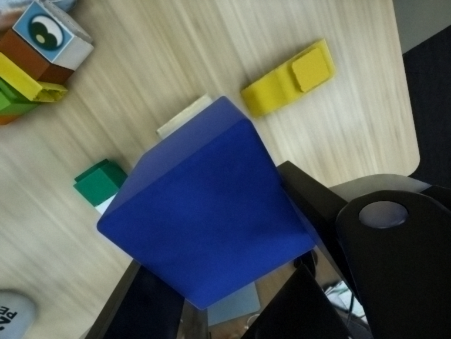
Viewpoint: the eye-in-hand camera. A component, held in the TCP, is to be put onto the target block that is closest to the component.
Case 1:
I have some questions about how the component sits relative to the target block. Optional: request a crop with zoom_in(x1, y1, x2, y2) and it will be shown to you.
zoom_in(60, 40, 320, 300)
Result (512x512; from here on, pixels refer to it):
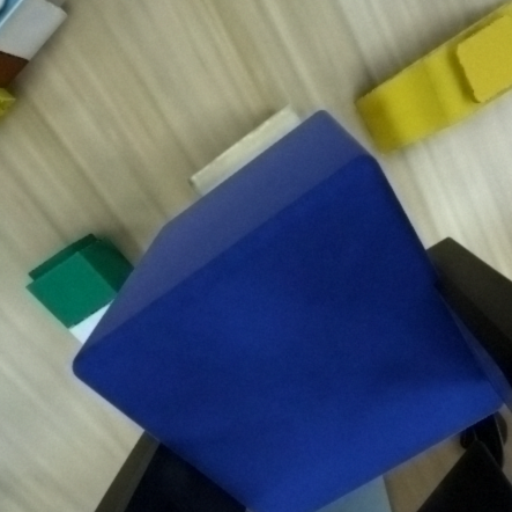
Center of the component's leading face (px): [296, 248]
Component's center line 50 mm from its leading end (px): [315, 379]
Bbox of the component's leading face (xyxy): [153, 106, 419, 356]
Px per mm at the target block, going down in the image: 2.3
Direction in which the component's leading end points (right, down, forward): [-0.13, -0.43, 0.90]
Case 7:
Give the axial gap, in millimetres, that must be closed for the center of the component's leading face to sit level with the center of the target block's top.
Unclear when looking along the axis: probably 60 to 78 mm. A side view would settle it.
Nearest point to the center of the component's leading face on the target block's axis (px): [282, 246]
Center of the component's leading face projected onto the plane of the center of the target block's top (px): [288, 206]
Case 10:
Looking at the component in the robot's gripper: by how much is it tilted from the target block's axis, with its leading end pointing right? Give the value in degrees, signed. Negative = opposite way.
0
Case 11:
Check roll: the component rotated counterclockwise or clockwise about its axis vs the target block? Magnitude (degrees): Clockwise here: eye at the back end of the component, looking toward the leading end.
0 degrees
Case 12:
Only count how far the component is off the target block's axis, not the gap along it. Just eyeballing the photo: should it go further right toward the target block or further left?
It should go further left.
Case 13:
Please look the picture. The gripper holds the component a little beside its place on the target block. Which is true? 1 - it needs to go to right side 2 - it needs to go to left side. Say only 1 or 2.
2
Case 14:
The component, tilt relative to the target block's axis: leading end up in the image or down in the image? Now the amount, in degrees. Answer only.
Up, 8 degrees
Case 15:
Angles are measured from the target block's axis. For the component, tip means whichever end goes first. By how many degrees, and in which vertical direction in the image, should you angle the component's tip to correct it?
8° down
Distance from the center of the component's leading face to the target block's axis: 4.0 mm
